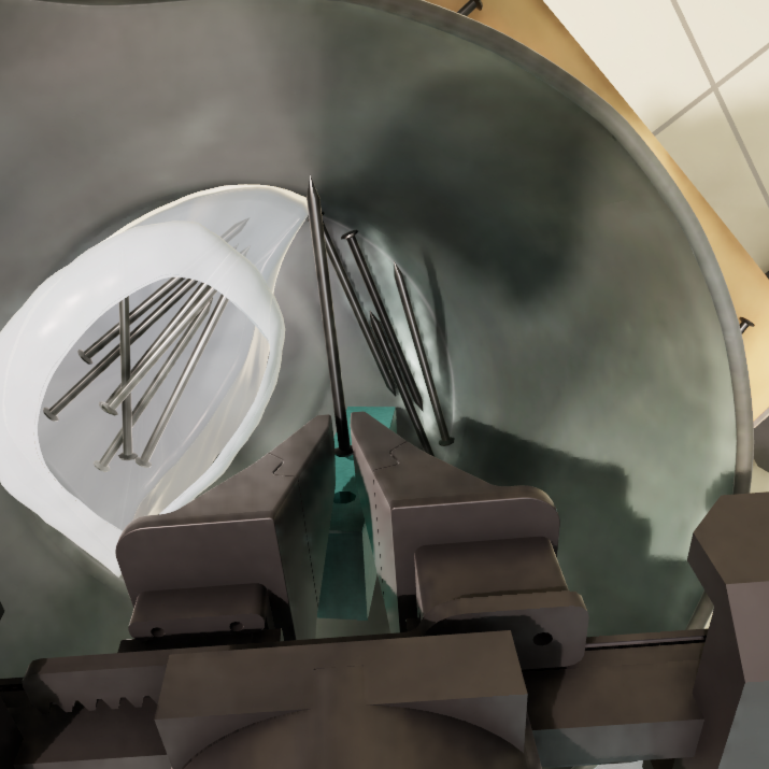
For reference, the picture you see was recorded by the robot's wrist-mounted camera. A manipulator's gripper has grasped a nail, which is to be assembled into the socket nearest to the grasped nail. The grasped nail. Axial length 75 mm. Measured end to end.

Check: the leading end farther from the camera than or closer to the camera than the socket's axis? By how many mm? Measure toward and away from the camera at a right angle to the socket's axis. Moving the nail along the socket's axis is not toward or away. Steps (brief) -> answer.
Leading end at [345, 453], socket at [342, 497]
Gap along the axis ≈ 12.9 mm
Pushed straight in, it lands at [348, 494]
Its miss has a component of 2.5 px farther from the camera
Scale that way ≈ 1.64 px/mm
Offset = 2.5 / 1.64 = 1.5 mm
Answer: farther, 1.5 mm

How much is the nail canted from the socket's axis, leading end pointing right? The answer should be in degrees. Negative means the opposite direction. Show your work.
Leading end at [345, 453]
50 mm back along its center line: [323, 276]
If it were straight, that would be at [333, 274]
The difference has a component of 10.9 px left
At about 3.9 px/mm, that's 10.9 / 3.9 = 2.8 mm
Its tail end leans asin(2.8 / 50) = 3° that way, so its leading end points right
Answer: 3

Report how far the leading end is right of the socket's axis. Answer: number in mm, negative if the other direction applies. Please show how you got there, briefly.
Leading end at [345, 453], socket at [342, 497]
Gap along the axis ≈ 12.9 mm
Pushed straight in, it lands at [348, 494]
Its miss has a component of 5.5 px right
Scale that way ≈ 3.52 px/mm
Offset = 5.5 / 3.52 = 1.6 mm
Answer: 1.6
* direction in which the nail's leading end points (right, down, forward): [0.12, 0.94, 0.33]
